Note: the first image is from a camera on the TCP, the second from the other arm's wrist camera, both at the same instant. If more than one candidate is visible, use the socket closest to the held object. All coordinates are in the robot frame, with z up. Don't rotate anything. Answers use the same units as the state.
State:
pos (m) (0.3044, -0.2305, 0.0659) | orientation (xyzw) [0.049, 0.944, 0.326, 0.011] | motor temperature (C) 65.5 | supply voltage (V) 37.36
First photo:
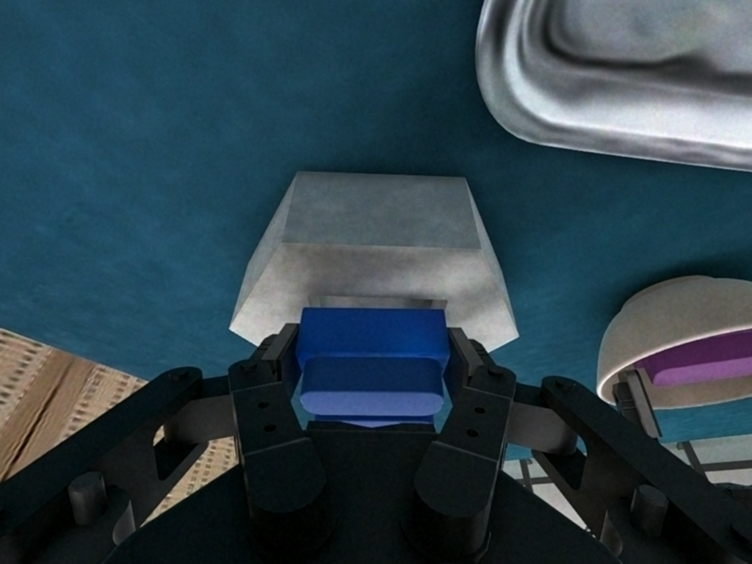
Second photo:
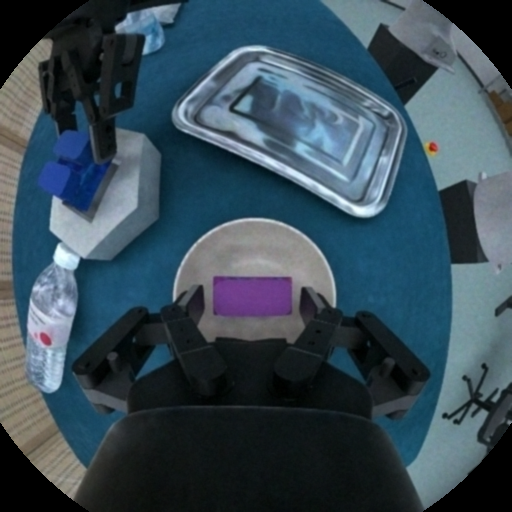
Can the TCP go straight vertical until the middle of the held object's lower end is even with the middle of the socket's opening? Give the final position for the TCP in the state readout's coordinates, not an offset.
(0.3044, -0.2305, 0.0573)
